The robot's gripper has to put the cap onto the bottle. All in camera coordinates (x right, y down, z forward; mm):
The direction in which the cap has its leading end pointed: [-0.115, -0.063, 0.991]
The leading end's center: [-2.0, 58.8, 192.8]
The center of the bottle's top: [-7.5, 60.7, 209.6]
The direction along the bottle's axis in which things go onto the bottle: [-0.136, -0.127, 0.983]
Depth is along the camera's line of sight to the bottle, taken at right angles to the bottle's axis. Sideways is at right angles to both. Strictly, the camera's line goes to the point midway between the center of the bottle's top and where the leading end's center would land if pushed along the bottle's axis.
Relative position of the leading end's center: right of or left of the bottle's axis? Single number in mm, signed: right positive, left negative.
4.2
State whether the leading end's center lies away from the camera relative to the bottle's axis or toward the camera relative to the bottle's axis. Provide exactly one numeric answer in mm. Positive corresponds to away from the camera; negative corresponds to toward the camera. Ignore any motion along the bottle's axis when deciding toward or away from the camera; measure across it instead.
-3.1
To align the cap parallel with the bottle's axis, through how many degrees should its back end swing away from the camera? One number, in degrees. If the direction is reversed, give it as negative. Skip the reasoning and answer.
4
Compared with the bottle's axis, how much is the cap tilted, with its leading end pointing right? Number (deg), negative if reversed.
0
